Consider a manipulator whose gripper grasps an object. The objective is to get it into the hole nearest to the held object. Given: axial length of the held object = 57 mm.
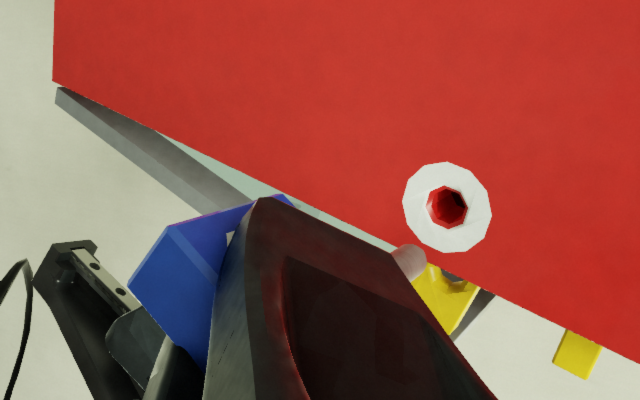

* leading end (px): (419, 253)
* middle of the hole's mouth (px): (445, 208)
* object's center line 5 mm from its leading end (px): (410, 260)
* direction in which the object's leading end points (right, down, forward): [0.46, -0.16, 0.87]
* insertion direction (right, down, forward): [0.55, -0.25, 0.80]
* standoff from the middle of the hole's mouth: 24.5 mm
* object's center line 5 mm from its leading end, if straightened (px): (407, 262)
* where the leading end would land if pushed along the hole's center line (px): (468, 217)
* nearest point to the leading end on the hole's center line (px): (393, 242)

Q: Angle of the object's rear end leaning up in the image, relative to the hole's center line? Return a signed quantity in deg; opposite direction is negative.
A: 6.3

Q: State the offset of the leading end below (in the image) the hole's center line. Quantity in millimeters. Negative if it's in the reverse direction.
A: 1.1

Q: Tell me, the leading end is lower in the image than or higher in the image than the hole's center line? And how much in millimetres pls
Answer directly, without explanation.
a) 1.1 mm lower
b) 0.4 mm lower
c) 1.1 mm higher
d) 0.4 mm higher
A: a
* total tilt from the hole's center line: 8.5 deg
